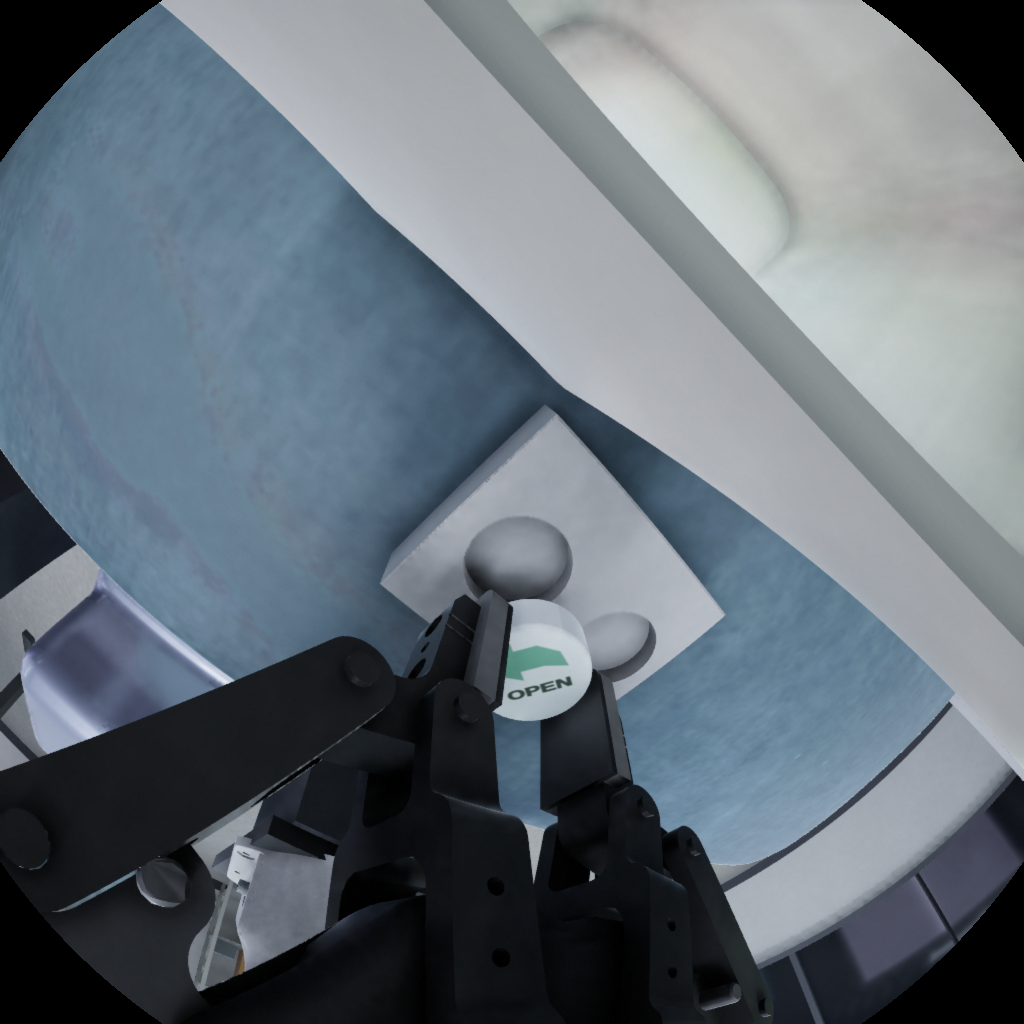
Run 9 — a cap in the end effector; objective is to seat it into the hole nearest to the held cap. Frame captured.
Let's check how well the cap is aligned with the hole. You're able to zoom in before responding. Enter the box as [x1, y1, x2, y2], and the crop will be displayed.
[370, 470, 650, 750]
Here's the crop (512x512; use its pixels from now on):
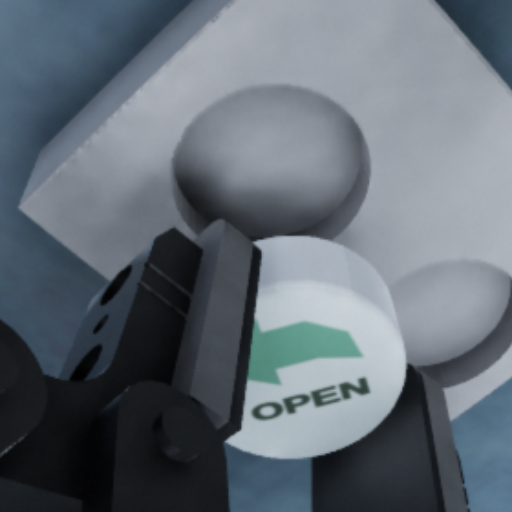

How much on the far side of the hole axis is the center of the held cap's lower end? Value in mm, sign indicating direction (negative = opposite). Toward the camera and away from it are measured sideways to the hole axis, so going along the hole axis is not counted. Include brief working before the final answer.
Leading end at [290, 326], hole at [271, 177]
Gap along the axis ≈ 26.5 mm
Pushed straight in, it lands at [274, 235]
Its miss has a component of 57.5 px farther from the camera
Scale that way ≈ 4.79 px/mm
Offset = 57.5 / 4.79 = 12.0 mm
Answer: 12.0

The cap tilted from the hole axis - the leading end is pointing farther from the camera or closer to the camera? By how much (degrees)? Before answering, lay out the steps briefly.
If it were straight, the cap would be seen about 40° from end-on
It's seen about 34° from end-on
Its back end leans 40 - 34 = 6° closer to the camera, so its leading end points farther from the camera
Answer: Farther, 6°

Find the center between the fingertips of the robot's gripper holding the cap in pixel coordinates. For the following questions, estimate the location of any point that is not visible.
[288, 369]

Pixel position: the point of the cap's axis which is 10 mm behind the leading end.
[293, 364]

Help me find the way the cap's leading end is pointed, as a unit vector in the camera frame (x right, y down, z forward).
[-0.01, -0.26, 0.96]

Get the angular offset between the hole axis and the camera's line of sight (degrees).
29°

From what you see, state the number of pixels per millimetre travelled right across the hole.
5.7

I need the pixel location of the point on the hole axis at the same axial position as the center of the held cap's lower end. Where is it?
[287, 263]

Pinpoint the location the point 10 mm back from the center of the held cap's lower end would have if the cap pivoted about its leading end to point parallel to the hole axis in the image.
[297, 369]
